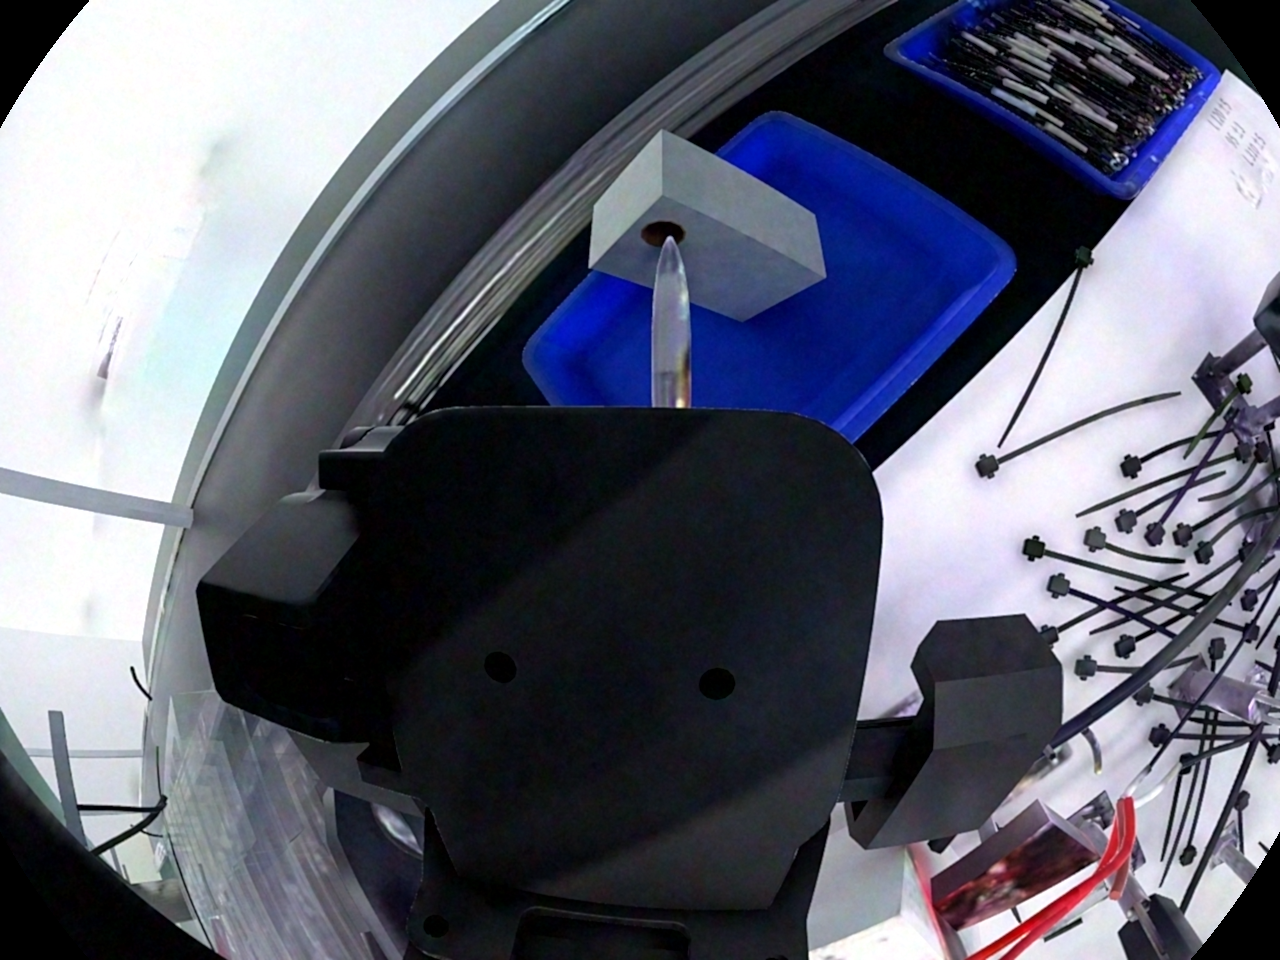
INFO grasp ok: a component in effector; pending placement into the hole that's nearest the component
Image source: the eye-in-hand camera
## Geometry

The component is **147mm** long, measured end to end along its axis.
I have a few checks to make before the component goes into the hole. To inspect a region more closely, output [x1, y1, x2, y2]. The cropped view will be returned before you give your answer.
[610, 180, 800, 370]
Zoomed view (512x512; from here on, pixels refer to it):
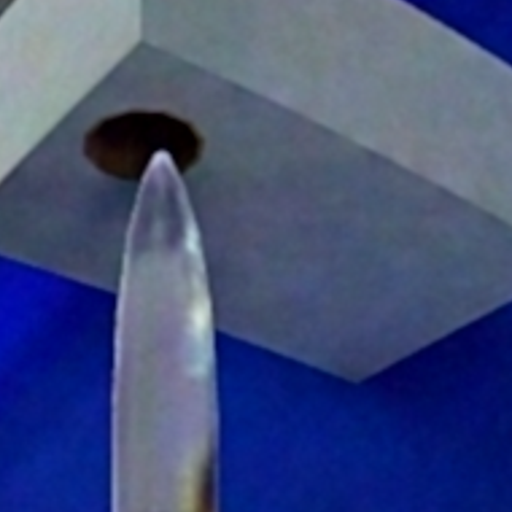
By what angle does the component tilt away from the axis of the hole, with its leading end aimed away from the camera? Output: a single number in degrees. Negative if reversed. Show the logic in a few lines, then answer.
If it were straight, the component would be seen about 52° from end-on
It's seen about 55° from end-on
Its tail end leans 55 - 52 = 3° farther from the camera, so its leading end points closer to the camera
Answer: -3
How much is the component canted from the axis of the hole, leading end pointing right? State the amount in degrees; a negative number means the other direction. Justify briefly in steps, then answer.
Leading end at (161,155)
50 mm back along its center line: (165,460)
If it were straight, that would be at (163,451)
The difference has a component of 2.2 px right
At about 7.48 px/mm, that's 2.2 / 7.48 = 0.3 mm
Its tail end leans asin(0.3 / 50) = 0° that way
Answer: 0
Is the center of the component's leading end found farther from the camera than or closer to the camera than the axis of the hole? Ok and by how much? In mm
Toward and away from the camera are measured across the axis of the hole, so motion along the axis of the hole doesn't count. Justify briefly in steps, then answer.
Leading end at (161,155), hole at (143,146)
Gap along the axis ≈ 3.3 mm
Pushed straight in, it lands at (161,139)
Its miss has a component of 7.4 px closer to the camera
Scale that way ≈ 4.01 px/mm
Offset = 7.4 / 4.01 = 1.8 mm
Answer: closer, 1.8 mm
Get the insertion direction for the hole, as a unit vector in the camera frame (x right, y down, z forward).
[0.02, -0.98, 0.18]
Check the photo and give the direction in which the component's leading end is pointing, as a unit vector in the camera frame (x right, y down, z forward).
[0.01, -0.99, 0.12]
